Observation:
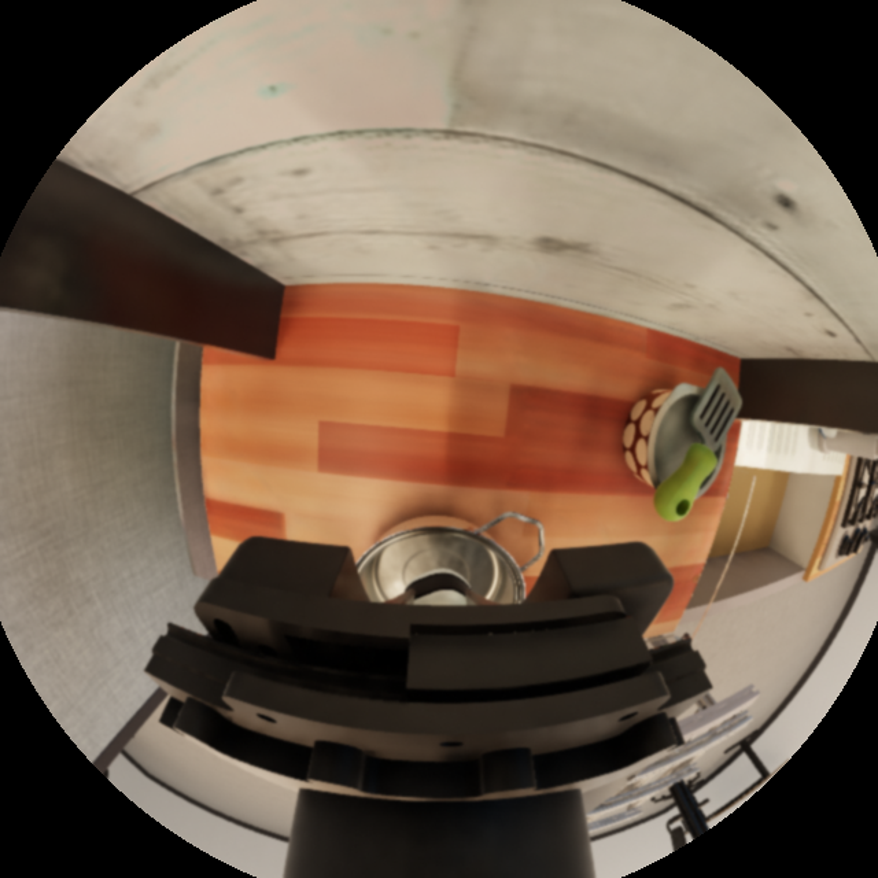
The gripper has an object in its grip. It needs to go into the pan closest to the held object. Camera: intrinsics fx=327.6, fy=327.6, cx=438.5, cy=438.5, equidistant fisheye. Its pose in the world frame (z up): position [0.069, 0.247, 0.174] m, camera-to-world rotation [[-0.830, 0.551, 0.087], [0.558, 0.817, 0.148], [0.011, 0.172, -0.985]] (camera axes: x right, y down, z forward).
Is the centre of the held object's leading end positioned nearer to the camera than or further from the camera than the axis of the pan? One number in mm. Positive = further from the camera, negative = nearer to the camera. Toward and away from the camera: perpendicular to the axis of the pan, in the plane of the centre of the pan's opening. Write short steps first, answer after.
Leading end at x=437, y=596, pan at x=436, y=605
Gap along the axis ≈ 3.0 mm
Pushed straight in, it lands at x=437, y=593
Its miss has a component of 12.5 px nearer to the camera
Scale that way ≈ 1.42 px/mm
Offset = 12.5 / 1.42 = 8.8 mm
Answer: -8.8
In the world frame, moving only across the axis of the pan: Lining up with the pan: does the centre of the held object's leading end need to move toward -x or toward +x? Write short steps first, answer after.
Move to the right ≈ -0.9 mm, along [-0.83, 0.55, 0.00]
Move further from the camera ≈ 8.8 mm, along [0.55, 0.83, 0.00]
x: -0.9 × -0.83 + 8.8 × 0.55 = 5.6 mm
Answer: +x
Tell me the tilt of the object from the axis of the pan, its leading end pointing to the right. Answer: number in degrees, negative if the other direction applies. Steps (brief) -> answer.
Leading end at x=437, y=596
10 mm back along its center line: x=438, y=605
If it were straight, that would be at x=437, y=608
The difference has a component of 0.3 px to the right
At about 2.03 px/mm, that's 0.3 / 2.03 = 0.1 mm
Its rear end leans asin(0.1 / 10) = 1° that way, so its leading end points to the left
Answer: -1
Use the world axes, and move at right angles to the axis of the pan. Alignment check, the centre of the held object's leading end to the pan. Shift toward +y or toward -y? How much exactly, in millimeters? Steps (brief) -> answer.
Move to the right ≈ -0.9 mm, along [-0.83, 0.55, 0.00]
Move further from the camera ≈ 8.8 mm, along [0.55, 0.83, 0.00]
y: -0.9 × 0.55 + 8.8 × 0.83 = 6.8 mm
Answer: 6.8 mm +y
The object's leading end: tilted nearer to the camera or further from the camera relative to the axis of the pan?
Further
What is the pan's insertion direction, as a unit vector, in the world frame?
[0.00, 0.00, -1.00]
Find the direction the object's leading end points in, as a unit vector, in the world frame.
[0.11, 0.14, -0.98]
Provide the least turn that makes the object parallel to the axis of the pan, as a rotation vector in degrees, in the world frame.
[-8, 6, 0]
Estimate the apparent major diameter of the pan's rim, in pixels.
175
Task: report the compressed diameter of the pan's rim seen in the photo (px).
133
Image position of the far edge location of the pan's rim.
x=436, y=661
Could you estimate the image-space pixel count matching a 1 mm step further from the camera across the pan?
1.4
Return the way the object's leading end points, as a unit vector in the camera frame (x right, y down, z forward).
[-0.02, 0.01, 1.00]
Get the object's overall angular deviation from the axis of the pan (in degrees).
10
